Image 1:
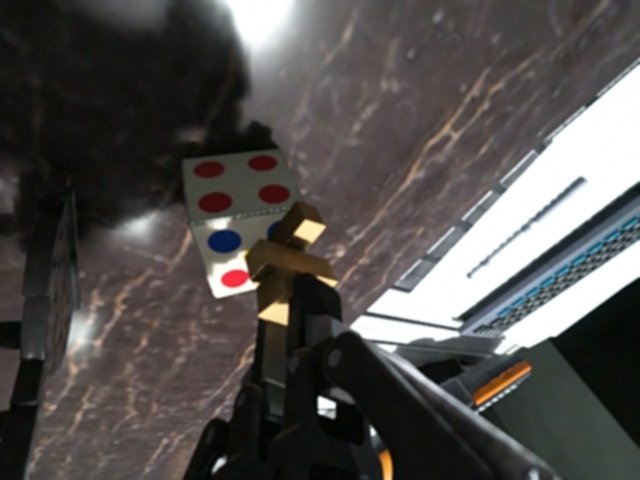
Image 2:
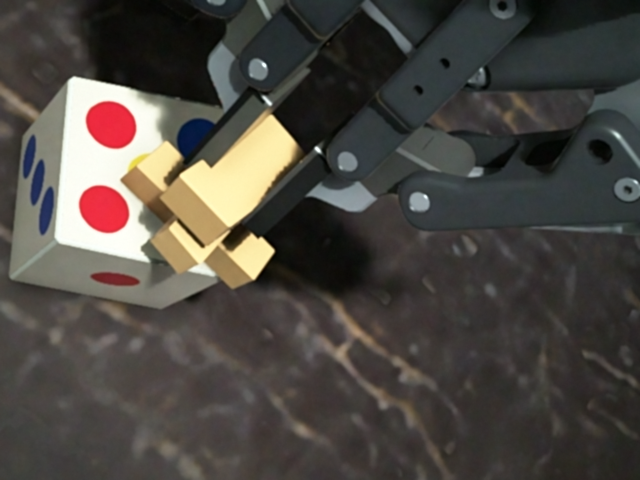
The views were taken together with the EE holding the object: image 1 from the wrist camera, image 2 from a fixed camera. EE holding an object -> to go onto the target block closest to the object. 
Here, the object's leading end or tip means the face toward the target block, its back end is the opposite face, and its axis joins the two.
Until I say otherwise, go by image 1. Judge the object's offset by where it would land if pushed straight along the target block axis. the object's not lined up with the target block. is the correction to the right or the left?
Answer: to the right

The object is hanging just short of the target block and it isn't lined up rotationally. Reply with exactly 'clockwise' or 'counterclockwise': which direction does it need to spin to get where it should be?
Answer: counterclockwise

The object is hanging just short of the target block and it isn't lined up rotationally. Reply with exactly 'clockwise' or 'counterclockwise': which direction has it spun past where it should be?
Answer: clockwise

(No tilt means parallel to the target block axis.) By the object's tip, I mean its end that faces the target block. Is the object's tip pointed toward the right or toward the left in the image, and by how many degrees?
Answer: Toward the right, 7°

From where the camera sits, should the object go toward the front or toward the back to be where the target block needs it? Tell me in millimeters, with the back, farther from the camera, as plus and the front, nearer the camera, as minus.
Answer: -2.5 mm
